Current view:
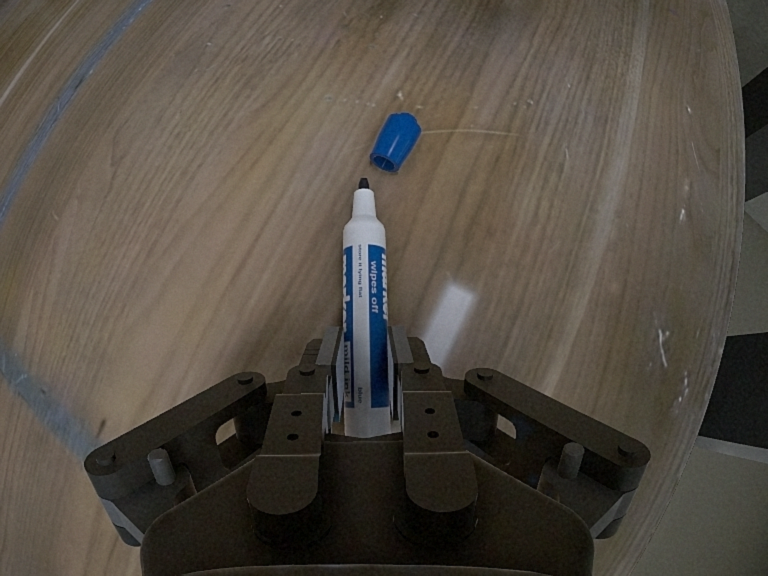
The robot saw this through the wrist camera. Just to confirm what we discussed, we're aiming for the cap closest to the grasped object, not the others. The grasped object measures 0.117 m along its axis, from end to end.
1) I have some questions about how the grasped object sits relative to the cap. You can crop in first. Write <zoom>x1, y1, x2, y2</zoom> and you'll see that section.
<zoom>280, 120, 420, 260</zoom>
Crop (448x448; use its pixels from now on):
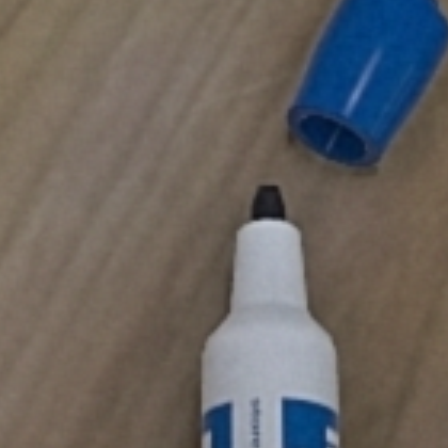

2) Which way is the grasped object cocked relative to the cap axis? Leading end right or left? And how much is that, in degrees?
24.6° left

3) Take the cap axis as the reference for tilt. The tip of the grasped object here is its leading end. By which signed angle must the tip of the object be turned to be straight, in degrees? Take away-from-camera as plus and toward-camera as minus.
-10.0°

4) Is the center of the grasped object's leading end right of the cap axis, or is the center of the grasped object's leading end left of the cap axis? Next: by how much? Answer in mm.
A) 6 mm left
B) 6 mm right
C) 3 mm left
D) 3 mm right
A

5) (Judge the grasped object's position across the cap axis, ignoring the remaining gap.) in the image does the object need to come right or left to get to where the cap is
right
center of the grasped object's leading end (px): (264,181)
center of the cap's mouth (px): (332,138)
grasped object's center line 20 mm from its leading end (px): (265,308)
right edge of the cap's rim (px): (365,155)
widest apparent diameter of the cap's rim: 73 px
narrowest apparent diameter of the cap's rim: 31 px
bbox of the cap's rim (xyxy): [300, 116, 366, 159]
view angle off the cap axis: 65.0°
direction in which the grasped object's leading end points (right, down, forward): [-0.02, -0.97, 0.22]
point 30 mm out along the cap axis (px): (241,313)
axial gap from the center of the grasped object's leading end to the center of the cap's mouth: 11 mm
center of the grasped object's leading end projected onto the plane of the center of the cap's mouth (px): (296,122)
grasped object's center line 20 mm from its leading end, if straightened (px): (201,299)
